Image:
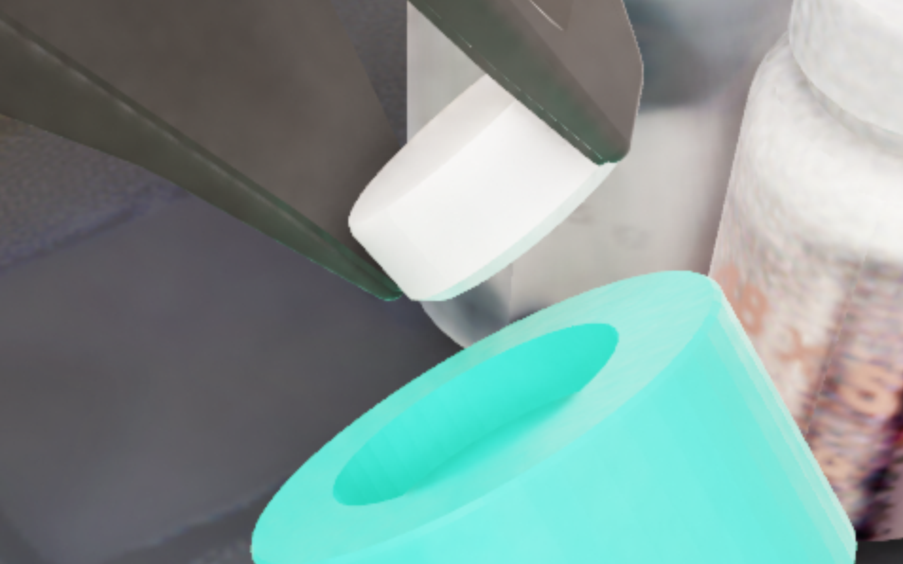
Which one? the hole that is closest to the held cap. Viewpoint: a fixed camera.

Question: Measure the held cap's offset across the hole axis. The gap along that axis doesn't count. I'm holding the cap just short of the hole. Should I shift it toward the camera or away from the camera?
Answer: I should shift it toward the camera.
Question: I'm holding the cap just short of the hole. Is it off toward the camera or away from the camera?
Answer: It's off away from the camera.
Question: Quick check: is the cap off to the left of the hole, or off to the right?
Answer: It's off to the right.
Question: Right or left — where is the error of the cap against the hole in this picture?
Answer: Right
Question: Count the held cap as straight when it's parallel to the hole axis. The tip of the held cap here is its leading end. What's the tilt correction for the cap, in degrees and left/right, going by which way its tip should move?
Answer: 10.0° left
